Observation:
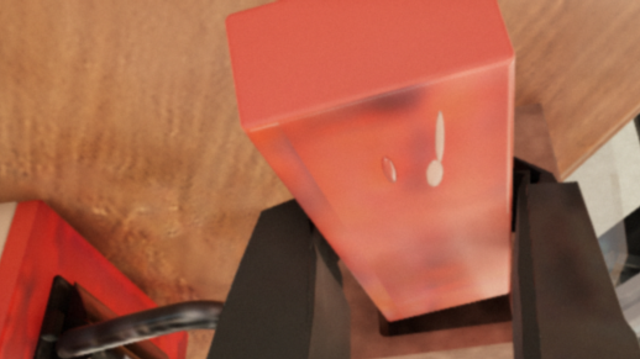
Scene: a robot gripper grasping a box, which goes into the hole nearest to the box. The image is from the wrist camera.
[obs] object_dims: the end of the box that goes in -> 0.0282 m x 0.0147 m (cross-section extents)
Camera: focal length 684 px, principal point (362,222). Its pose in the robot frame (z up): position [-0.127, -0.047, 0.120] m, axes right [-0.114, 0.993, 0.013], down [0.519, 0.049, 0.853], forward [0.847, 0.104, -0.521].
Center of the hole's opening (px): (443,293)
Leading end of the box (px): (441,278)
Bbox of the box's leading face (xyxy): [374, 233, 510, 323]
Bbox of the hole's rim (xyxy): [374, 251, 518, 337]
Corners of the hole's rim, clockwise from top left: (374,269), (505,251), (518,320), (379,337)
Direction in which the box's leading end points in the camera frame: [0.16, 0.33, 0.93]
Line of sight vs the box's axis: 15 deg
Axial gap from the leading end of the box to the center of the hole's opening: 4.6 mm
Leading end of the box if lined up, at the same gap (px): (441,285)
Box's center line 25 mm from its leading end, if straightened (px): (429,221)
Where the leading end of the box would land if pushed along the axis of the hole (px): (442,286)
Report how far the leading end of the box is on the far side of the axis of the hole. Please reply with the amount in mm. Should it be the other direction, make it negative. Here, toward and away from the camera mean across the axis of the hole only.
1.7
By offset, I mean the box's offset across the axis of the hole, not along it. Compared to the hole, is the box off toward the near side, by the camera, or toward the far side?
Toward the far side, 1.7 mm.
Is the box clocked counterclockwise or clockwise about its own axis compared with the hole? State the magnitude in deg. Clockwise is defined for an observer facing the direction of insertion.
6 deg counterclockwise
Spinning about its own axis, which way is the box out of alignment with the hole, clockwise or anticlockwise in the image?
It's out anticlockwise.
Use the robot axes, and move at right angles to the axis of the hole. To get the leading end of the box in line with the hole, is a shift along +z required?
Yes
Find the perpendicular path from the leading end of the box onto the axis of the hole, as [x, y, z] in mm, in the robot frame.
[0.0, 0.0, 1.7]
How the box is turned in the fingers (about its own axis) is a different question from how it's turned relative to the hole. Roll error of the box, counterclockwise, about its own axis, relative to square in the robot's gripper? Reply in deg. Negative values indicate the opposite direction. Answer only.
9
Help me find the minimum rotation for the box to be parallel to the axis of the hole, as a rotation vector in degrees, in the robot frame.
[3, -11, 1]
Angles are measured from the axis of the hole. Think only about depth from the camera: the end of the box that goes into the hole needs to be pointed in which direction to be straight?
Toward the camera
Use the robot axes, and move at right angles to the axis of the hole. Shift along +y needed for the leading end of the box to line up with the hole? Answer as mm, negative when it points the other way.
0.0
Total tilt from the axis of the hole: 11 deg
